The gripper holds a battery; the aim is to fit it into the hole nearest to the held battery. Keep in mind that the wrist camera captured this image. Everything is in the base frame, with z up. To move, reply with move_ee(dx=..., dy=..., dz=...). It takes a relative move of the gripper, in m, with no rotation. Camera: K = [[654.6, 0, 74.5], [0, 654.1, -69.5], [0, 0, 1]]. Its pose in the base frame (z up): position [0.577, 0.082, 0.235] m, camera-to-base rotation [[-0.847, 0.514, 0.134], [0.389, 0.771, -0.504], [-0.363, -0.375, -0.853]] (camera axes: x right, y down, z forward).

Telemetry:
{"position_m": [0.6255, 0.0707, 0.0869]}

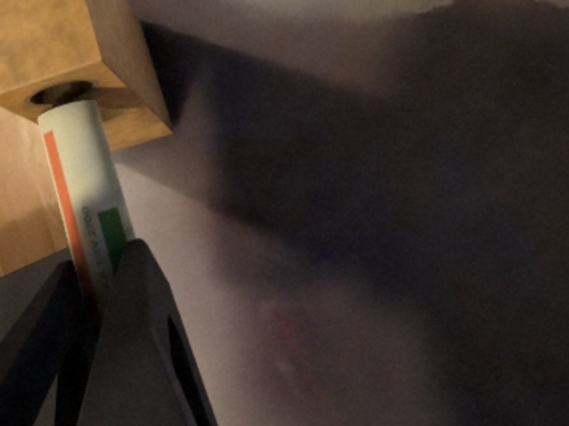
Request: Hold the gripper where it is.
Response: move_ee(dx=0.0000, dy=0.0000, dz=0.0000)
